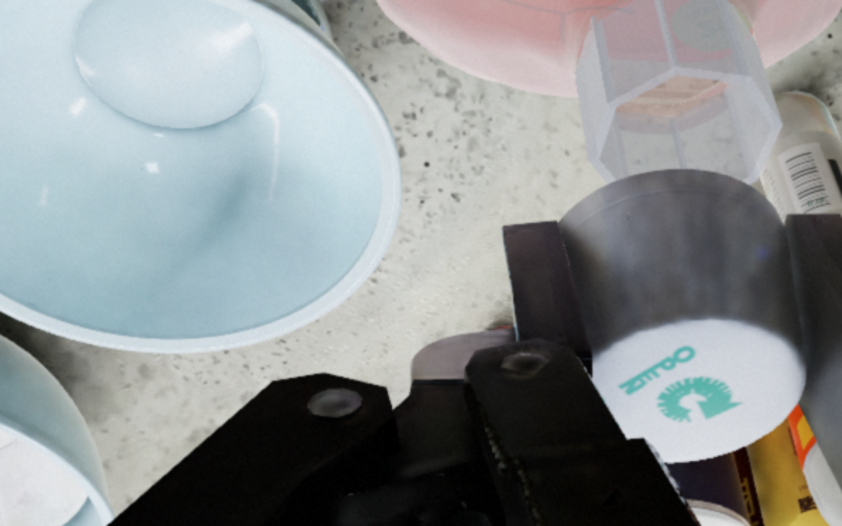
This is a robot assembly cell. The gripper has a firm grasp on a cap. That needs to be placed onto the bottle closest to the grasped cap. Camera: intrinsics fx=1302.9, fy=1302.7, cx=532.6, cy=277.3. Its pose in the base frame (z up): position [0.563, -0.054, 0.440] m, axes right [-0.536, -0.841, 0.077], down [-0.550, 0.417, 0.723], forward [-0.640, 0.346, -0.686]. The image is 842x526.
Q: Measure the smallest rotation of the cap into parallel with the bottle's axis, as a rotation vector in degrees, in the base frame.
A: [1, 0, 0]
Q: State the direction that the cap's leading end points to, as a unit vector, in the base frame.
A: [0.00, -0.01, -1.00]
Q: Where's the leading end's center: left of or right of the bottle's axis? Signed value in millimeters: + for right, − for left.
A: -6
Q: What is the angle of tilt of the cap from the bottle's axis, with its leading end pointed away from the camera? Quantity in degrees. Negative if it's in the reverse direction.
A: 0
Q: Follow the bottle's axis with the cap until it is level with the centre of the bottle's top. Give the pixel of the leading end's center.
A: (645, 172)
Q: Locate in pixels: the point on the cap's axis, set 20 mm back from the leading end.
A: (684, 374)
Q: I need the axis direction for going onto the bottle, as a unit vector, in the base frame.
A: [0.00, 0.00, -1.00]
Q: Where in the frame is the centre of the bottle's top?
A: (684, 143)
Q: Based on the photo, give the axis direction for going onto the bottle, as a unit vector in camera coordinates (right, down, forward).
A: [-0.08, -0.72, 0.69]
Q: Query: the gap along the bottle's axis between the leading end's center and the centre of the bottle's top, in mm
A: 17 mm
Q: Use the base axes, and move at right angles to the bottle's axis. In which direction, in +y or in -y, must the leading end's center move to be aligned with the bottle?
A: -y
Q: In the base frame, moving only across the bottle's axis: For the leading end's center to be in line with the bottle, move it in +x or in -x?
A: +x
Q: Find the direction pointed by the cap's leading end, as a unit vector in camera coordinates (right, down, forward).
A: [-0.06, -0.73, 0.68]
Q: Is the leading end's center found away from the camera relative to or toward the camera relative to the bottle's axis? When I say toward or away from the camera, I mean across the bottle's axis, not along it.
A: Away
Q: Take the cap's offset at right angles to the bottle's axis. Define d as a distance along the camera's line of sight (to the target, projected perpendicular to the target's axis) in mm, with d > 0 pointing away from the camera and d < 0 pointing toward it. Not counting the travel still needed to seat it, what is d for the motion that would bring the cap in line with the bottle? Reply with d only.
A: -4
